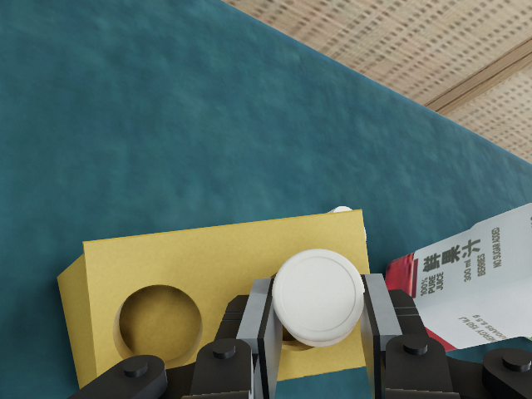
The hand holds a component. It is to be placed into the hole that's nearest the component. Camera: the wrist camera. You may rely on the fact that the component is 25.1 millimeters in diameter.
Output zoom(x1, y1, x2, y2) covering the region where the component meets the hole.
zoom(190, 189, 400, 399)
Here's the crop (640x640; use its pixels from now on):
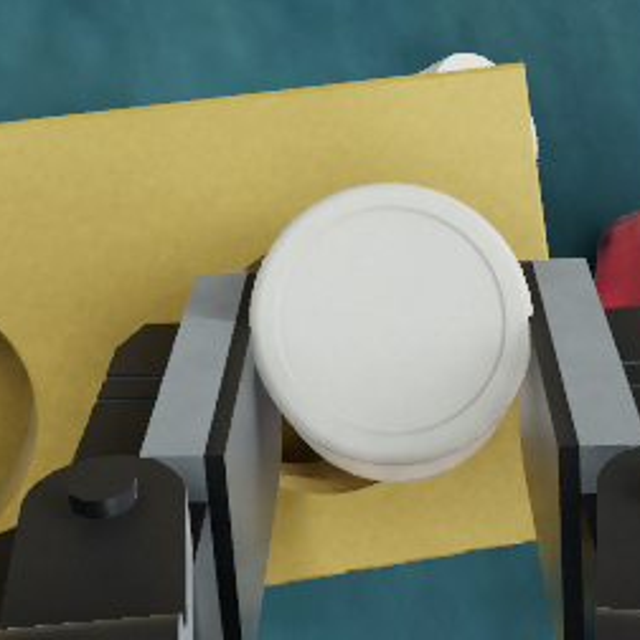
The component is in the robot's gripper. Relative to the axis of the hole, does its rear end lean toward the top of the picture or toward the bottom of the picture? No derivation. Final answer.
Up
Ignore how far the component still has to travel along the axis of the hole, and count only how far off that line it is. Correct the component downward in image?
Yes
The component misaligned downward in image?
No
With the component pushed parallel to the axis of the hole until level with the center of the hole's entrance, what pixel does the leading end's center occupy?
[370, 344]
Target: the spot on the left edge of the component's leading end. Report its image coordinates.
[273, 364]
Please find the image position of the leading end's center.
[393, 357]
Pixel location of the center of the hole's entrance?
[329, 364]
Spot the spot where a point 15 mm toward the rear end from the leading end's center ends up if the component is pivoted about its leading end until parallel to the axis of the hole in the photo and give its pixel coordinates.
[434, 380]
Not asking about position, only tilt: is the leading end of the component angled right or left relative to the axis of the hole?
Right
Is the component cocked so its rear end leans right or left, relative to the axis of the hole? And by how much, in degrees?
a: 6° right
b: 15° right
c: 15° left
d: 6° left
c
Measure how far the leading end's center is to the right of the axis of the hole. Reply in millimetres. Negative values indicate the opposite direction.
5
